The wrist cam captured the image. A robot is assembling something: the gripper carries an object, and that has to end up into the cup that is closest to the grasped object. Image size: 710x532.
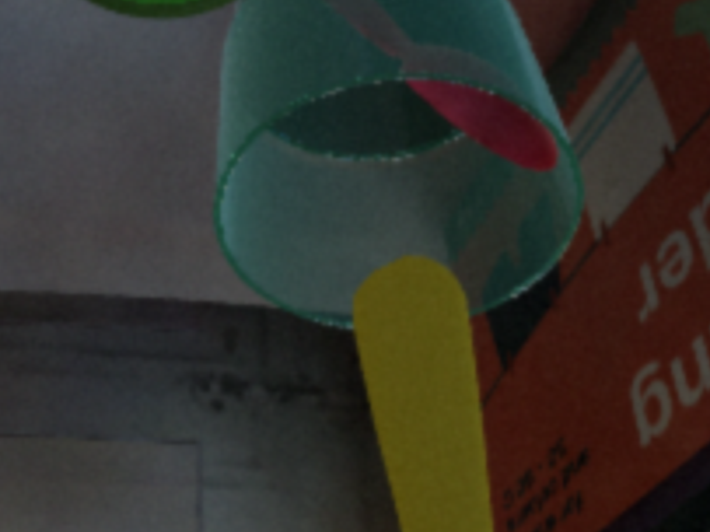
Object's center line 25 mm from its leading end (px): (420, 337)
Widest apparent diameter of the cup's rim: 356 px
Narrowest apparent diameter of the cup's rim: 245 px
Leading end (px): (408, 258)
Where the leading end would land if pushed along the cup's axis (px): (401, 215)

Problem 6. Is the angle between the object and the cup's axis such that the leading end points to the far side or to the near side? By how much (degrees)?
Far side, 4 degrees
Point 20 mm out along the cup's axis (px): (410, 277)
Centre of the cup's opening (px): (400, 215)
